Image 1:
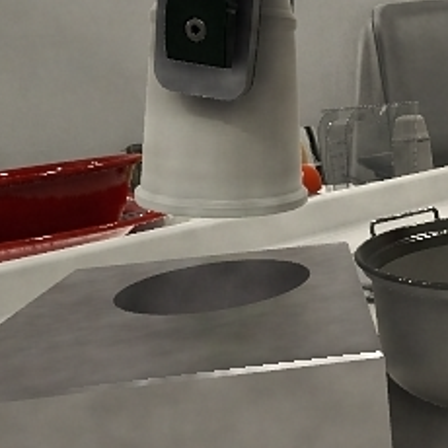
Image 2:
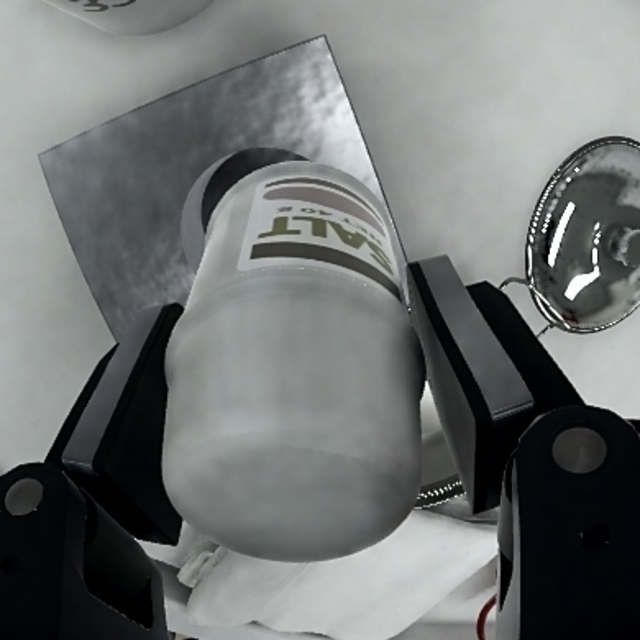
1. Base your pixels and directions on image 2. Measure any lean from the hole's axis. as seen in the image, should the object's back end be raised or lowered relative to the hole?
it should be raised.
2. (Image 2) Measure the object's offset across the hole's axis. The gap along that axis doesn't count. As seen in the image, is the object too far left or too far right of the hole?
Too far right
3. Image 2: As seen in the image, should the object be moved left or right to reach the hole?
Left
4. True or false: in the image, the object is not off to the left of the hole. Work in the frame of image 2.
True
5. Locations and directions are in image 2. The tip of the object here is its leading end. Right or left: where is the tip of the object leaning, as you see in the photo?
right
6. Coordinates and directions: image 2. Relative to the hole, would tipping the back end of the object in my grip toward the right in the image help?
Yes
